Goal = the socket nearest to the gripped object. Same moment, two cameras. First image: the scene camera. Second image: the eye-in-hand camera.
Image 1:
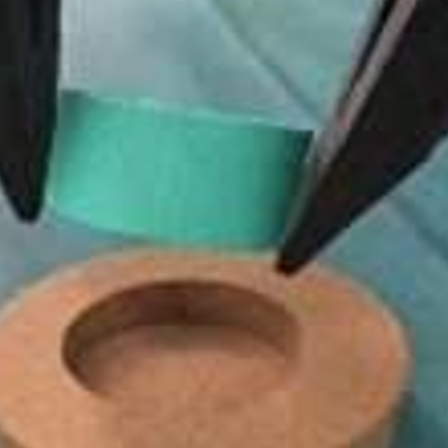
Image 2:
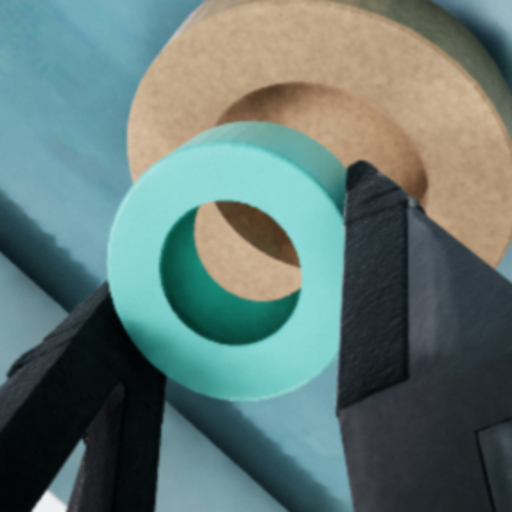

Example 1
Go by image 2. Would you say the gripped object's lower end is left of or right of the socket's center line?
Left

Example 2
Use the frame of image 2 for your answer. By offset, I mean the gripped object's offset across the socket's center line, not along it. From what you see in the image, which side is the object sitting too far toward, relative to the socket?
The left

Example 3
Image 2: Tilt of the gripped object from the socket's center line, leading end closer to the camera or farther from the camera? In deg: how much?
Farther, 21°

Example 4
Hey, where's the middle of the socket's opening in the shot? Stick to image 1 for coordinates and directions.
[178, 338]

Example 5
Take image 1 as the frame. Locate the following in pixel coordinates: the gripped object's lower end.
[160, 222]

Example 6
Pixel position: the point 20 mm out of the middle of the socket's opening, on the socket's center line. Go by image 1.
[179, 242]

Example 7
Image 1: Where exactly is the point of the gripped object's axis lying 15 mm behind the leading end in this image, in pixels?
[180, 133]

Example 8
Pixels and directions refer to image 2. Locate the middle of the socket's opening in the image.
[313, 181]

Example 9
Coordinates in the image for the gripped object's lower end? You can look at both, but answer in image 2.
[256, 236]

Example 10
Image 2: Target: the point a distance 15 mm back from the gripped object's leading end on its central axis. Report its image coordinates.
[235, 264]

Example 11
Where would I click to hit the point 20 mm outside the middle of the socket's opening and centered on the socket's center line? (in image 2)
[291, 245]

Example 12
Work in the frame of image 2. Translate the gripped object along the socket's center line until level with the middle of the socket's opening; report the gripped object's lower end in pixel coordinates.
[284, 168]

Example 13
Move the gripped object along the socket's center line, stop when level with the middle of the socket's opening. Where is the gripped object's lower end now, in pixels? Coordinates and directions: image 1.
[161, 323]

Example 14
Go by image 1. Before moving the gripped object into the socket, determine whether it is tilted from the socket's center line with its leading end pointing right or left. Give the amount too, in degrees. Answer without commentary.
Left, 14°

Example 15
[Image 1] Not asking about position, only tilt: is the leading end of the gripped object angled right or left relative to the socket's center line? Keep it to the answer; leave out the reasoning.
Left
